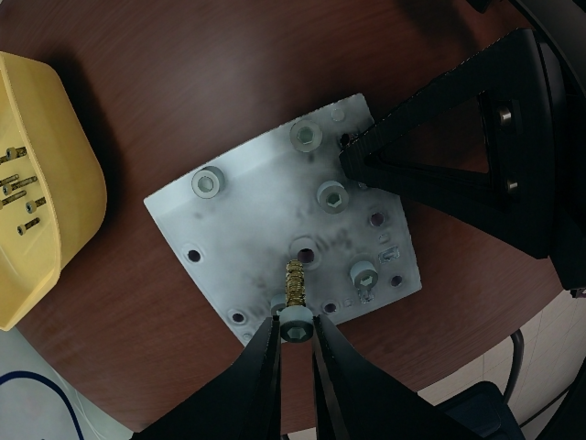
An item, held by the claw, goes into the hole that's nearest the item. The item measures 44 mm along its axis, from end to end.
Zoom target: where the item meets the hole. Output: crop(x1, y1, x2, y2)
crop(230, 210, 330, 310)
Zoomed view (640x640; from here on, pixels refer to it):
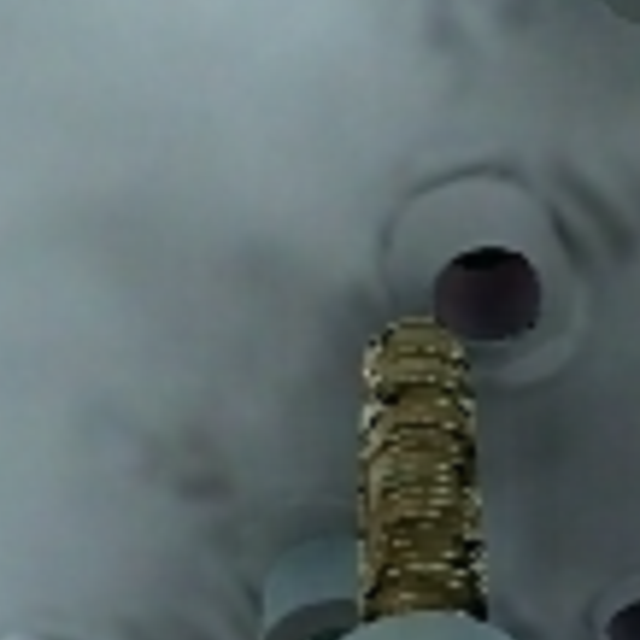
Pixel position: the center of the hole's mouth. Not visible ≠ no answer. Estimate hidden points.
x=487, y=297
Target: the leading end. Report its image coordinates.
x=418, y=350
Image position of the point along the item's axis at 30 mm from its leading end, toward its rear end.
x=426, y=622
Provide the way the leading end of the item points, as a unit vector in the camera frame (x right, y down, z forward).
[-0.01, -0.40, 0.92]
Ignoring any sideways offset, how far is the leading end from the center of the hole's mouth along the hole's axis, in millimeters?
2 mm
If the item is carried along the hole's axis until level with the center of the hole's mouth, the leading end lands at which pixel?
x=417, y=340
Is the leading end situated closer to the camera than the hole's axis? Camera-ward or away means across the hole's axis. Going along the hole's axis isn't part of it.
No
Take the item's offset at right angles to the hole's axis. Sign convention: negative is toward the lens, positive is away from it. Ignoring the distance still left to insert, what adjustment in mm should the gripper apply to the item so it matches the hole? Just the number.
-3
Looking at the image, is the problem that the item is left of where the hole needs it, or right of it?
It's left of it.
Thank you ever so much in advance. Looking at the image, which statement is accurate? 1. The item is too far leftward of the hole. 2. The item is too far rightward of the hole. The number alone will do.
1
